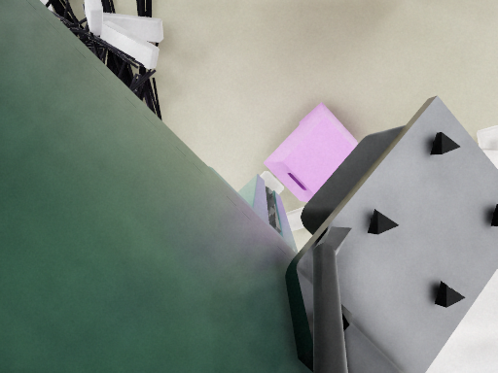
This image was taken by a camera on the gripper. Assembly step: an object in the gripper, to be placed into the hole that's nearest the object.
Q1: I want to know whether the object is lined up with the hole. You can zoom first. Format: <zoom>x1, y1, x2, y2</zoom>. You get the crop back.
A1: <zoom>230, 130, 330, 230</zoom>
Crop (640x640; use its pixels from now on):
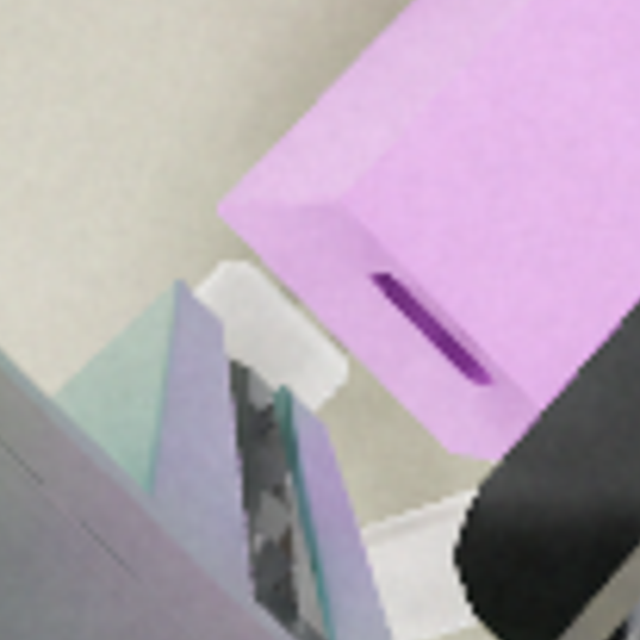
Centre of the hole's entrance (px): [432, 329]
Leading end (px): [292, 311]
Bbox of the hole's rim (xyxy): [364, 273, 501, 387]
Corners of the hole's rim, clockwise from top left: [364, 273], [392, 273], [501, 387], [470, 383]
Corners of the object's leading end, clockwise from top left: [228, 254], [244, 256], [358, 370], [339, 364]
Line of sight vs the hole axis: 77.5°
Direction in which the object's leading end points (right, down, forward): [0.69, -0.72, 0.05]
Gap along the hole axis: 7.7 mm
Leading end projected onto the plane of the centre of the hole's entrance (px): [372, 228]
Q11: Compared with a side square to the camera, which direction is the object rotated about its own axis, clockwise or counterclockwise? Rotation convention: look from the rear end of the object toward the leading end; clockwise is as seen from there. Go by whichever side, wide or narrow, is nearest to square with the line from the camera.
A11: Clockwise
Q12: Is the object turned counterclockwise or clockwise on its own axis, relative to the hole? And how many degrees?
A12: Counterclockwise, 1.8°
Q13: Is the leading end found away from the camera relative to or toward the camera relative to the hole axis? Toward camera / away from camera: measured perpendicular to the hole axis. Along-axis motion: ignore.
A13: Toward
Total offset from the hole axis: 12.7 mm
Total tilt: 4.2°
